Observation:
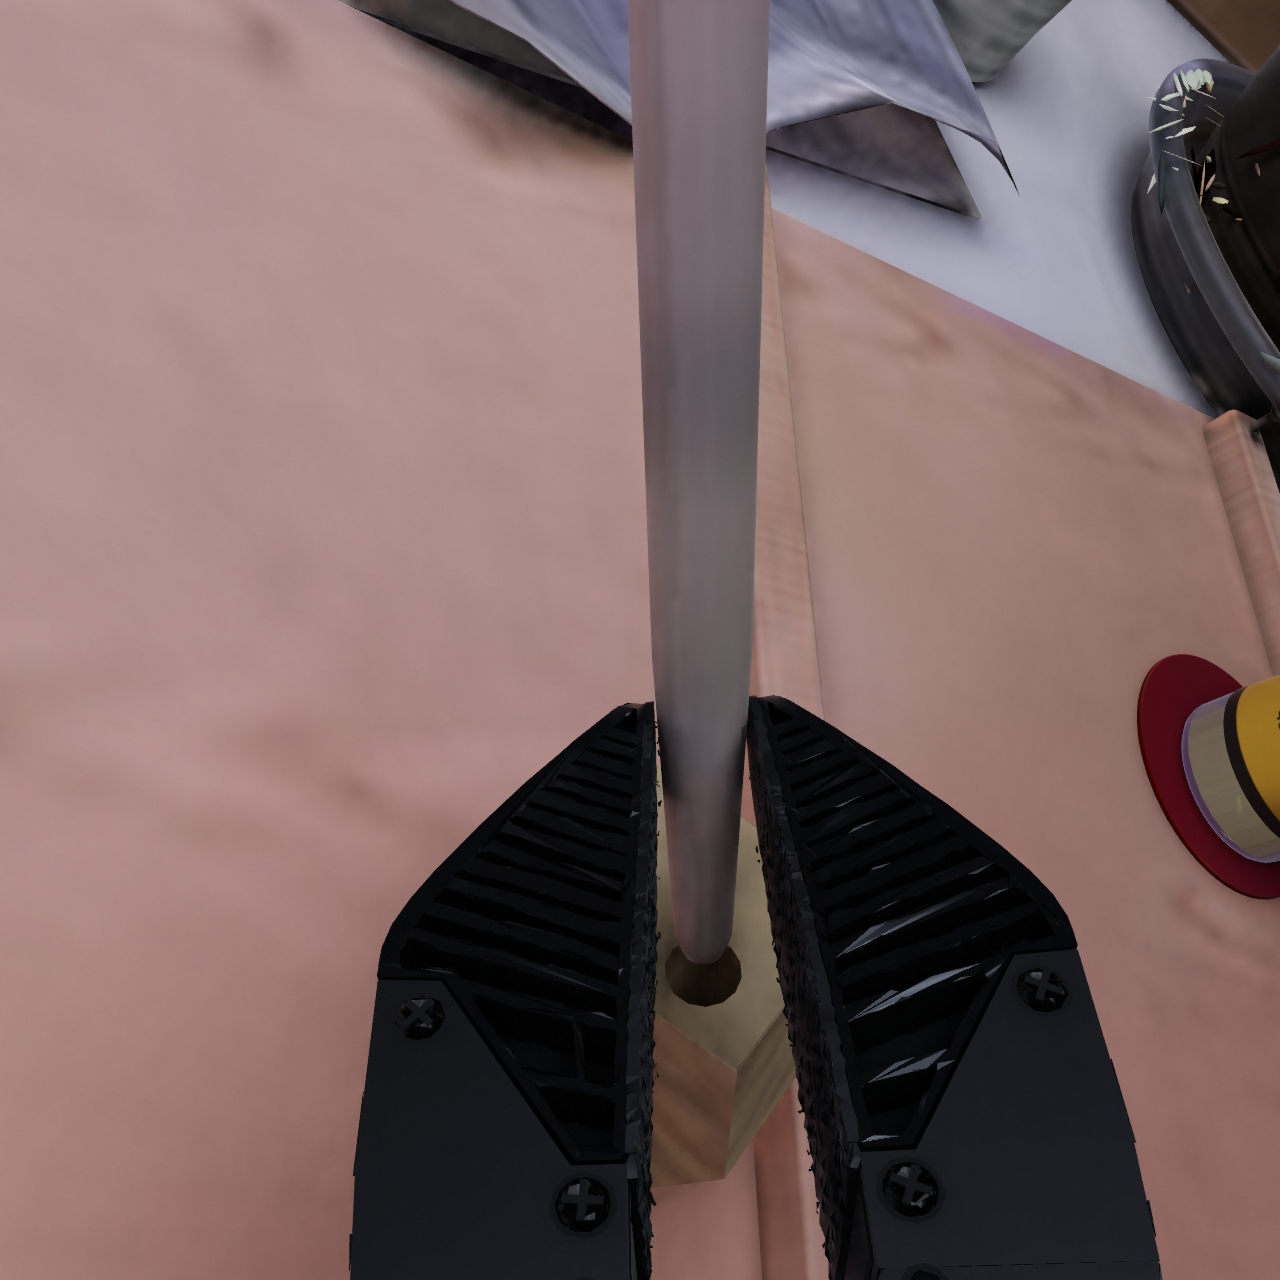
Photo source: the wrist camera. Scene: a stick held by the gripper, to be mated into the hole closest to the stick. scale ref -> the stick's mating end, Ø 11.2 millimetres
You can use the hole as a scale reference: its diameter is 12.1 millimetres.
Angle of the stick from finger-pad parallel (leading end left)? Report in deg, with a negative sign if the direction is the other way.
0

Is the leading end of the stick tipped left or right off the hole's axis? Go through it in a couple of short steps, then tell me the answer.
Leading end at [703, 947]
50 mm back along its center line: [701, 702]
If it were straight, that would be at [716, 743]
The difference has a component of 17.2 px left
At about 7.95 px/mm, that's 17.2 / 7.95 = 2.2 mm
Its rear end leans asin(2.2 / 50) = 3° that way, so its leading end points right
Final answer: right

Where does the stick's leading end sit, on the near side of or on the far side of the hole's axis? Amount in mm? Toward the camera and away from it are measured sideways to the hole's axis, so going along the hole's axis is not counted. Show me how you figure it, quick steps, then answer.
Leading end at [703, 947], hole at [703, 970]
Gap along the axis ≈ 6.8 mm
Pushed straight in, it lands at [701, 969]
Its miss has a component of 0.9 px to the far side
Scale that way ≈ 5.79 px/mm
Offset = 0.9 / 5.79 = 0.2 mm
Final answer: 0.2 mm to the far side

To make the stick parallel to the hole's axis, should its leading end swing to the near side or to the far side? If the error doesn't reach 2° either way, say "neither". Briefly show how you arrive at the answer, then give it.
Leading end at [703, 947]
50 mm back along its center line: [701, 702]
If it were straight, that would be at [716, 743]
The difference has a component of 43.4 px to the far side
At about 6.14 px/mm, that's 43.4 / 6.14 = 7.1 mm
Its rear end leans asin(7.1 / 50) = 8° that way, so its leading end points to the near side
Final answer: far side

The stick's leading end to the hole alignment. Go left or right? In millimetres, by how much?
0.3 mm right

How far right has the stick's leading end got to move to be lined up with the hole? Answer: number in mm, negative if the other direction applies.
0.3

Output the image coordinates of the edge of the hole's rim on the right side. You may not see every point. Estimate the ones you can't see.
[742, 974]

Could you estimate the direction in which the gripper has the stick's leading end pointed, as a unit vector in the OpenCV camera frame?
[0.03, 0.78, 0.62]

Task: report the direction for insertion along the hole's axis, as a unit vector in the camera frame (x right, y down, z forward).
[0.00, 0.68, 0.73]
